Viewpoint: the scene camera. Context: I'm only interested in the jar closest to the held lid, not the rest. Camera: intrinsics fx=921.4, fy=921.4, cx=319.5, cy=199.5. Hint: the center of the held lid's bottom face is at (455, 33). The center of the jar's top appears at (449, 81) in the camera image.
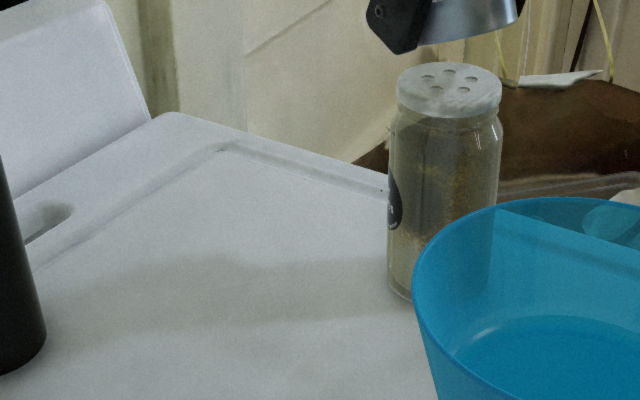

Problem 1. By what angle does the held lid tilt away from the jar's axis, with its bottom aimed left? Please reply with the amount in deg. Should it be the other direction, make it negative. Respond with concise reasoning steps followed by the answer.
Bottom at (455, 33)
10 mm back along its center line: (450, 5)
If it were straight, that would be at (457, 6)
The difference has a component of 6.8 px left
At about 2.84 px/mm, that's 6.8 / 2.84 = 2.4 mm
Its rear end leans asin(2.4 / 10) = 14° that way, so its bottom points right
So: -14
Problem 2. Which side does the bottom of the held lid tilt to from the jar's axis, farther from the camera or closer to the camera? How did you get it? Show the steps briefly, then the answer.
If it were straight, the held lid would be seen about 69° from end-on
It's seen about 84° from end-on
Its rear end leans 84 - 69 = 15° farther from the camera, so its bottom points closer to the camera
So: closer
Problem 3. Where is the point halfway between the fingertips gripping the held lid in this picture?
(440, 26)
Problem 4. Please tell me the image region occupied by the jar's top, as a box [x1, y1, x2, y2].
[397, 60, 501, 104]
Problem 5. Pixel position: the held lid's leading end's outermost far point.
(459, 26)
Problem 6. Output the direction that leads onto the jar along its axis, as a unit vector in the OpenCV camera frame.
[0.01, 0.85, 0.53]
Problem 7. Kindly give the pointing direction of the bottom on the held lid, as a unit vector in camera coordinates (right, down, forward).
[0.21, 0.95, 0.25]
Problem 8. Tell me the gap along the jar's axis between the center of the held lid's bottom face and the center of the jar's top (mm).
18.0
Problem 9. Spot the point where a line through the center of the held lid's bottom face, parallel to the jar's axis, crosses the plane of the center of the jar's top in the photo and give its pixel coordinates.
(452, 79)
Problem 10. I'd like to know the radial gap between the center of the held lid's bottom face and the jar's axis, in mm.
2.2
